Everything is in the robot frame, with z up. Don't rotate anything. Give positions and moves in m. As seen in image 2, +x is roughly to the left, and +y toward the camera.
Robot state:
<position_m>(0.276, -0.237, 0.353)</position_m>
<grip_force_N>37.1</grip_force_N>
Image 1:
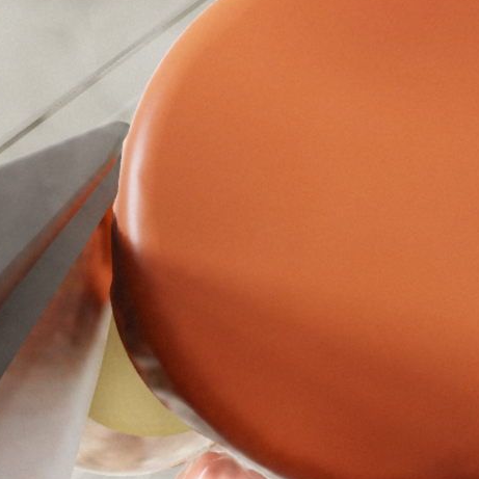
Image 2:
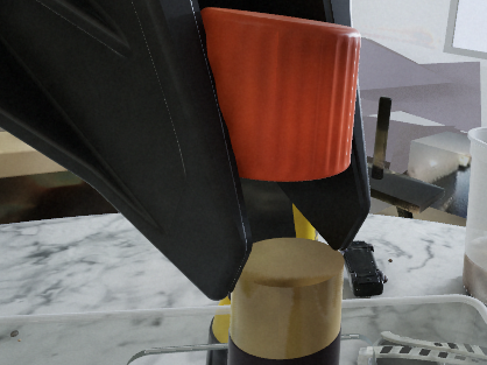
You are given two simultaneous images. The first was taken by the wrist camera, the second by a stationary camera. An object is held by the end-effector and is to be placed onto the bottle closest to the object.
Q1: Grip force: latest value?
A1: 37.1 N
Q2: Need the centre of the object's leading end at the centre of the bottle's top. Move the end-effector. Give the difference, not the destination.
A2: (-0.002, -0.007, -0.022)
